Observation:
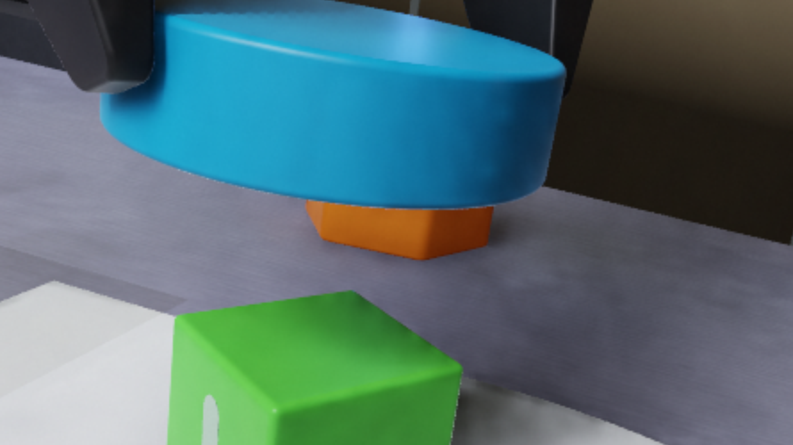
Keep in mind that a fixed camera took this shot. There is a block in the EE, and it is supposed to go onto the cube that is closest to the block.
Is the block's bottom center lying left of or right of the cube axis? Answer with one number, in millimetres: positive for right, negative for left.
-1
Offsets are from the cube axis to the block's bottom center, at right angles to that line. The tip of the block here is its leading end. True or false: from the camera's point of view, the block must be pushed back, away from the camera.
False
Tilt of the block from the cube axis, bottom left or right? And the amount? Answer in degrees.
Left, 1°
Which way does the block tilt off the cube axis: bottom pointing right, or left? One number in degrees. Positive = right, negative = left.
-1
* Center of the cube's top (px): (320, 339)
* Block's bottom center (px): (335, 142)
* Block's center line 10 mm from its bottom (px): (346, 60)
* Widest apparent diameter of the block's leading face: 449 px
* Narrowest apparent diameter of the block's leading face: 104 px
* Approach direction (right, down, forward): [-0.18, 0.94, 0.30]
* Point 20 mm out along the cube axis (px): (337, 189)
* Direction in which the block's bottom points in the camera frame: [-0.19, 0.94, 0.30]
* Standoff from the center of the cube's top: 25 mm
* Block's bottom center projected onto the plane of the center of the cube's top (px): (314, 331)
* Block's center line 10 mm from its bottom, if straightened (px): (345, 60)
